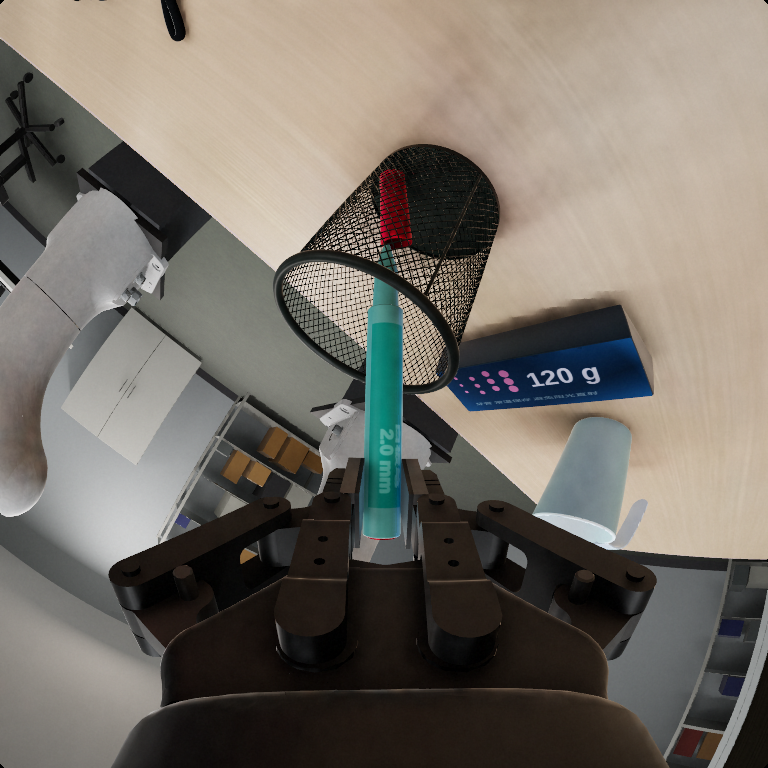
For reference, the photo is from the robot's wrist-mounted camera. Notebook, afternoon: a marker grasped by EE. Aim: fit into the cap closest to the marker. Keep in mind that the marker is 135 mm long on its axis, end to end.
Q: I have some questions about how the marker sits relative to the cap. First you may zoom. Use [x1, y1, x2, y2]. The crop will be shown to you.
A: [340, 210, 440, 310]
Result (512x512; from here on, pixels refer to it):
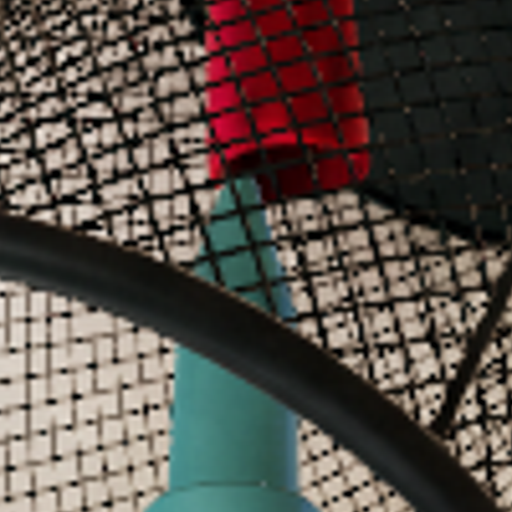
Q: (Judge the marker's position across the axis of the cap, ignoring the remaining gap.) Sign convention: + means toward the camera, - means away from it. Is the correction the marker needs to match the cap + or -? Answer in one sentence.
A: The correction is -.
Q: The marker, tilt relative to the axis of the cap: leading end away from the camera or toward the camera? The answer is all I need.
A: Away
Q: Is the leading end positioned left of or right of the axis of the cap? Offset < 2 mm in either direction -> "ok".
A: Left
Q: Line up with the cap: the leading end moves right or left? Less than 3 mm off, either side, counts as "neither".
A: Right
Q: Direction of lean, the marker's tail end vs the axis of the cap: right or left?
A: Left
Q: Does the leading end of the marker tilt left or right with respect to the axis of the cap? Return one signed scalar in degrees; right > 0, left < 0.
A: 3
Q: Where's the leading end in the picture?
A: (239, 179)
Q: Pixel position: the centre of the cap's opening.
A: (289, 172)
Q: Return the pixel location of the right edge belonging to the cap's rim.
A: (358, 169)
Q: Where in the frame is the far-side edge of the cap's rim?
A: (289, 199)
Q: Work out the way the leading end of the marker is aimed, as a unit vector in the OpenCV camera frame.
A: [0.02, -0.98, 0.19]
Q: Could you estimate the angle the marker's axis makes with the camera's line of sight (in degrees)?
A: 58°
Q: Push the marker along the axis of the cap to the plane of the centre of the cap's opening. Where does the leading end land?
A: (237, 135)
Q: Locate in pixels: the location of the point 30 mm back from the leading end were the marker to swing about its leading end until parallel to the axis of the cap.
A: (254, 477)
